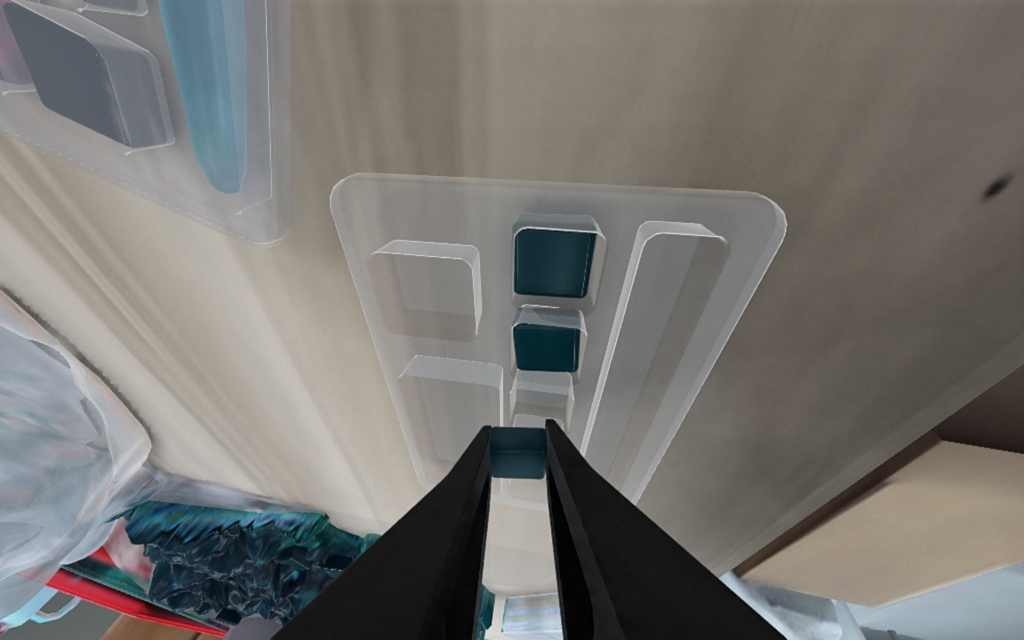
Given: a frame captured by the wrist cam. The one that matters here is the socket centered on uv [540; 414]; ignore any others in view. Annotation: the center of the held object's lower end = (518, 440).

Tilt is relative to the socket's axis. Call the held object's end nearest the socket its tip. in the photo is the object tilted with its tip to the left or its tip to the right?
left
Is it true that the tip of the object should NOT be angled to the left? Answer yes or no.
yes
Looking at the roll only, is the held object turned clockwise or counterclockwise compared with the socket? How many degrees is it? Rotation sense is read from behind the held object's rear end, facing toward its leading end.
counterclockwise, 1°
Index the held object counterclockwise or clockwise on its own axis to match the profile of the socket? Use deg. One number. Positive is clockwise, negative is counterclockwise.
1
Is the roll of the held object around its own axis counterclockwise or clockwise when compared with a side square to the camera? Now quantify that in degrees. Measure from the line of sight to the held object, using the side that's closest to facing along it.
0°
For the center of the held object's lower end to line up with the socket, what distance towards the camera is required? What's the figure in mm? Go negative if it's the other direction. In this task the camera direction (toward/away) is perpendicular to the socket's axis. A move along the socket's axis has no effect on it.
12
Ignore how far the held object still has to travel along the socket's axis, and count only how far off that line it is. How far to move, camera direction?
12 mm toward the camera.
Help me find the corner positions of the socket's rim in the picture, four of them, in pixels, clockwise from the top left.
(509, 388), (576, 396), (567, 437), (508, 429)
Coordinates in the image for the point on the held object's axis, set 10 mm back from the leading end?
(517, 466)
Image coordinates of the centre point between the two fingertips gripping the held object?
(518, 435)
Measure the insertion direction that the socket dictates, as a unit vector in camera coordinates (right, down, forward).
[0.14, -0.58, 0.80]
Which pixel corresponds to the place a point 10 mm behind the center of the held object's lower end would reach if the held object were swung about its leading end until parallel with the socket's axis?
(514, 466)
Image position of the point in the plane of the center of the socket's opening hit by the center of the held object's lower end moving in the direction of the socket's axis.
(519, 431)
